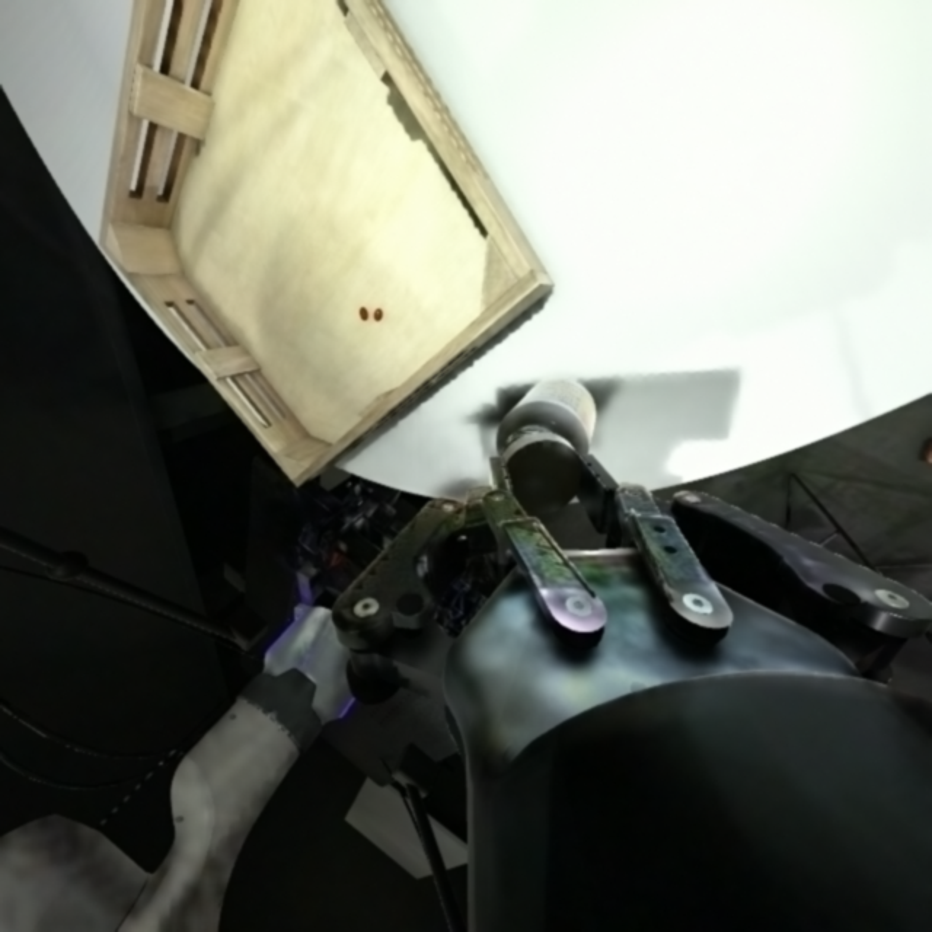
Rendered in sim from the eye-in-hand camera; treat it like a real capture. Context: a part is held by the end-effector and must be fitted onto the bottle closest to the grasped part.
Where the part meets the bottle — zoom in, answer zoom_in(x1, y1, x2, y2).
zoom_in(460, 390, 610, 540)
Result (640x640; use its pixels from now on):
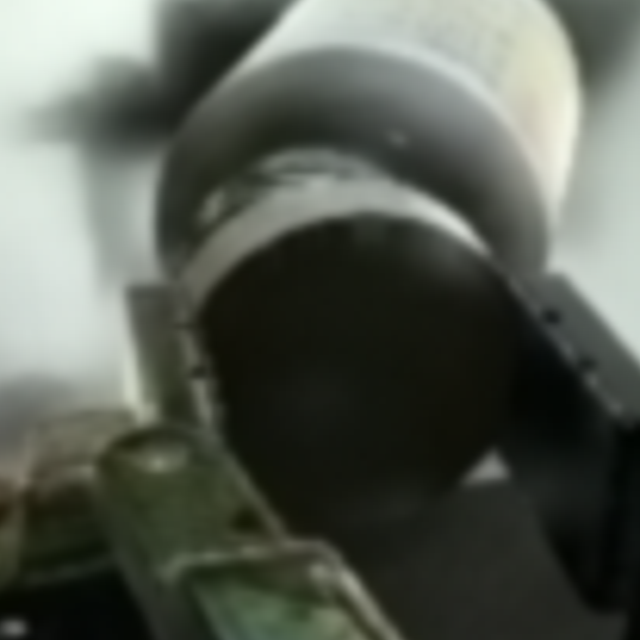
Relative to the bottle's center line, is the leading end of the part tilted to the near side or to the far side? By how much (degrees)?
Far side, 11 deg
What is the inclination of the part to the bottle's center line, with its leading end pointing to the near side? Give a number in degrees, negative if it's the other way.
-11
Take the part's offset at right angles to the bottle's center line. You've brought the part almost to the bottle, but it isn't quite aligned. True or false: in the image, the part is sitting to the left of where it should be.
False
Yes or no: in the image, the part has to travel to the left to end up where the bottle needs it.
Yes
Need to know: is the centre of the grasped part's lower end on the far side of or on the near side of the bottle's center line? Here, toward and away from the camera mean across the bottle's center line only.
Near side
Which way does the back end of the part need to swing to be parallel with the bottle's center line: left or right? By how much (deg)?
Left, 21 deg
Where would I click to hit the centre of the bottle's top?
(297, 319)
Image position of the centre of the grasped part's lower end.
(332, 338)
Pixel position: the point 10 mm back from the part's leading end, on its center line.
(350, 375)
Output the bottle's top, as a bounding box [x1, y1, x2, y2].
[169, 193, 436, 436]
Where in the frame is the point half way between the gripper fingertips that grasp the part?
(334, 353)
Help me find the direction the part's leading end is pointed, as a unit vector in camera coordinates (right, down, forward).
[-0.01, -0.41, 0.91]
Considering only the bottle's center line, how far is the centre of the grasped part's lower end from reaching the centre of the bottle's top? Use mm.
10 mm
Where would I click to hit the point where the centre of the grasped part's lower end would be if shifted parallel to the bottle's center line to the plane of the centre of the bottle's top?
(350, 301)
